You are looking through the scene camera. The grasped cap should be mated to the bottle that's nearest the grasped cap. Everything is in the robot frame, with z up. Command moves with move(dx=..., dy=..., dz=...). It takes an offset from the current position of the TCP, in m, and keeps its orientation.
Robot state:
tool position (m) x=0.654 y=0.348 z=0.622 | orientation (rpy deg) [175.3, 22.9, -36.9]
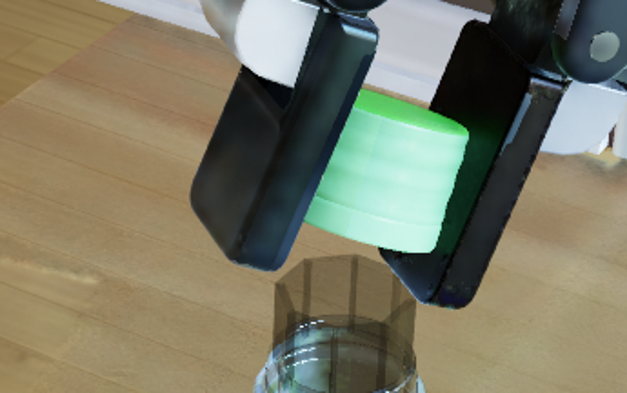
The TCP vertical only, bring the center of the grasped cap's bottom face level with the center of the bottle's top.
move(dx=0.000, dy=0.000, dz=-0.012)
